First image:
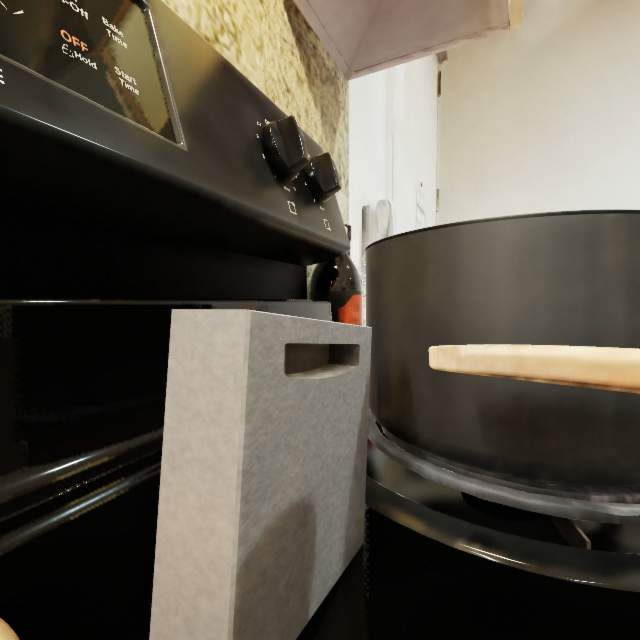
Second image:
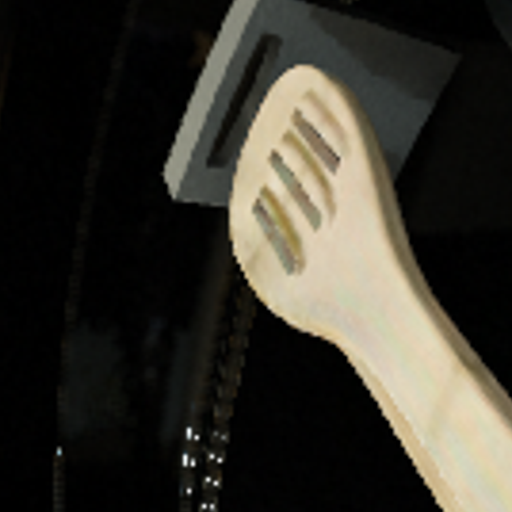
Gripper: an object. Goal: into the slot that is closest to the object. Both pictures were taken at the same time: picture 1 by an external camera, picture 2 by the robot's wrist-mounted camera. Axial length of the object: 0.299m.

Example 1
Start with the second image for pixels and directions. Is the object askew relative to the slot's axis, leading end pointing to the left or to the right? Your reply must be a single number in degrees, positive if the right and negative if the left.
1
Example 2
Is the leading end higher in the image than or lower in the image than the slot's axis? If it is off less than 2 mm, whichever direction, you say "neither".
higher
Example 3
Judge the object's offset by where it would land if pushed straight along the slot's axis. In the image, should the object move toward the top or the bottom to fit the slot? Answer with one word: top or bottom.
bottom
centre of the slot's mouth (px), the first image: (329, 360)
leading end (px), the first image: (430, 356)
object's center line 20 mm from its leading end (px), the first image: (522, 361)
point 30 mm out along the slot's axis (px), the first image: (439, 369)
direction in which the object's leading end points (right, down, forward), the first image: [-0.88, 0.00, 0.47]
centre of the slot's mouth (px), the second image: (244, 102)
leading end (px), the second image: (259, 126)
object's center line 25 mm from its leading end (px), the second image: (279, 158)
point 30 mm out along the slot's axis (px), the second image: (267, 136)
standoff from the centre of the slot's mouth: 27.6 mm
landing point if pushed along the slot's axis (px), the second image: (239, 95)
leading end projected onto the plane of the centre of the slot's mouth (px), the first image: (332, 350)
